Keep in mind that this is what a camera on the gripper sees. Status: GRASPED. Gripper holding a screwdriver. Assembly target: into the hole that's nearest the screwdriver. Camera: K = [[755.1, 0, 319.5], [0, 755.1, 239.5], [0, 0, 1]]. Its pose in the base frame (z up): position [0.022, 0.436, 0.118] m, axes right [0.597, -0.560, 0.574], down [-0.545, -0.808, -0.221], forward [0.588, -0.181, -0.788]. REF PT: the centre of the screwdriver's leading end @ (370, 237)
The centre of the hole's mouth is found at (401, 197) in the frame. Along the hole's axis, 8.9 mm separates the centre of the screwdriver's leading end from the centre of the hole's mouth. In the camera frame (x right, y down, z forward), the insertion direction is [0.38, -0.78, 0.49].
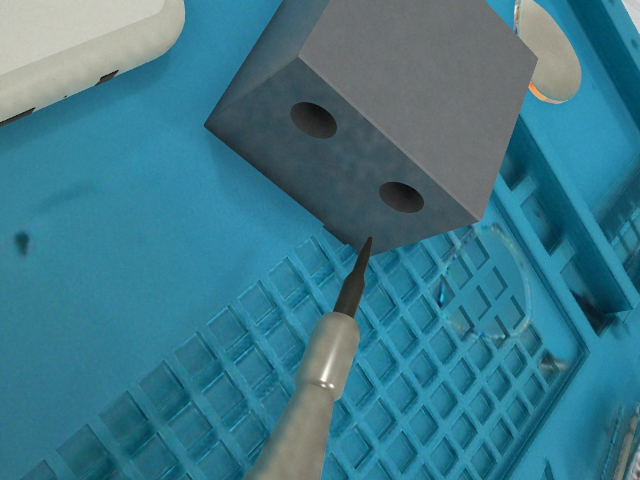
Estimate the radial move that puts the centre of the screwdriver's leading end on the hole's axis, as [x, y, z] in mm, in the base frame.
[0.3, -0.8, 2.9]
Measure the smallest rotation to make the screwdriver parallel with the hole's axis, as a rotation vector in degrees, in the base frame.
[2, -6, -1]
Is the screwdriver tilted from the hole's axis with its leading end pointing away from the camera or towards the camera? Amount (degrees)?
5° away
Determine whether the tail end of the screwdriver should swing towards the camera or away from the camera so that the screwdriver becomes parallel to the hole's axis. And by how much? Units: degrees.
5° away
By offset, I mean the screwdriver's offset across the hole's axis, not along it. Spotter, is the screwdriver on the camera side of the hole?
No
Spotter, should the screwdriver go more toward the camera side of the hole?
Yes
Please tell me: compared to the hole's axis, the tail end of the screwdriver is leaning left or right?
Right
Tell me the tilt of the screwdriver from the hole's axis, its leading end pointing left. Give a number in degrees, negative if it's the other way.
+3
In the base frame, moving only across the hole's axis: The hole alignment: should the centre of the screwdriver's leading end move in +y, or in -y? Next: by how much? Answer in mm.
0.8 mm -y
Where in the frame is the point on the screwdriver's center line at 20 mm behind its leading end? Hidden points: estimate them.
(336, 333)
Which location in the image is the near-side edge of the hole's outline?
(406, 184)
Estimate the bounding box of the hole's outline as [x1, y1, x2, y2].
[378, 181, 424, 212]
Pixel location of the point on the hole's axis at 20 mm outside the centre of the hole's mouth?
(361, 289)
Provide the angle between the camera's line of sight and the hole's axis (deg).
55
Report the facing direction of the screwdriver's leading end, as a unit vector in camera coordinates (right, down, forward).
[0.31, -0.76, 0.57]
